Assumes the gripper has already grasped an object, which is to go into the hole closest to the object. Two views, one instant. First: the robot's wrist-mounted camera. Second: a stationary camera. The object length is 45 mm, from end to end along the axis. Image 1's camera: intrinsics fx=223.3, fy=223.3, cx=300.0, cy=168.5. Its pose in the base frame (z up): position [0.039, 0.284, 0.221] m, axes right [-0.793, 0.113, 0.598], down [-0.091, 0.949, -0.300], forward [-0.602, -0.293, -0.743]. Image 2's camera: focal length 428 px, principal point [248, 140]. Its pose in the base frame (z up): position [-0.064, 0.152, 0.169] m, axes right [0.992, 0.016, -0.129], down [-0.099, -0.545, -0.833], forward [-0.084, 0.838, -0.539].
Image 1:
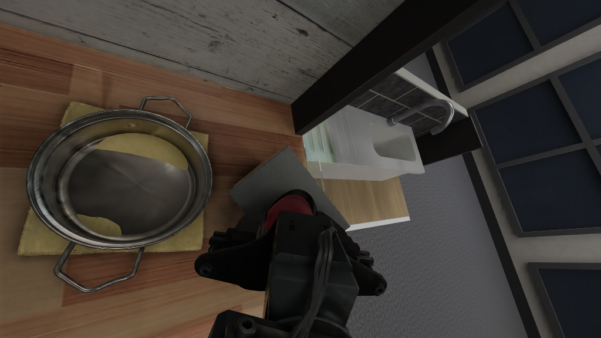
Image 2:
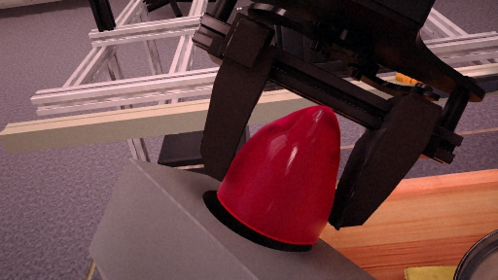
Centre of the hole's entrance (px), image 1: [294, 214]
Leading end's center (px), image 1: [290, 219]
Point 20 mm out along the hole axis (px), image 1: [295, 222]
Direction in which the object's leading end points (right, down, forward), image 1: [-0.08, -0.09, 0.99]
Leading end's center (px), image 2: [265, 215]
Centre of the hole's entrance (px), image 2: [256, 220]
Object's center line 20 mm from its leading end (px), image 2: [289, 167]
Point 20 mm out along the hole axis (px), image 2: [280, 170]
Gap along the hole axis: 2 mm
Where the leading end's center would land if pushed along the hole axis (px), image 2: [263, 221]
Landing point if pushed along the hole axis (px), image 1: [290, 218]
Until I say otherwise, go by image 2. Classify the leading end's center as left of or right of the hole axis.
Right
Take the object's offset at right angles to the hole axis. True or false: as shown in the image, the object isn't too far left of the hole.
True
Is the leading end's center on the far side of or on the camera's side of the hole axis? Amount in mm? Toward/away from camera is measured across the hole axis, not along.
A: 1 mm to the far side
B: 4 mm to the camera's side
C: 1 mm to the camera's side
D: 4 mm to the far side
D
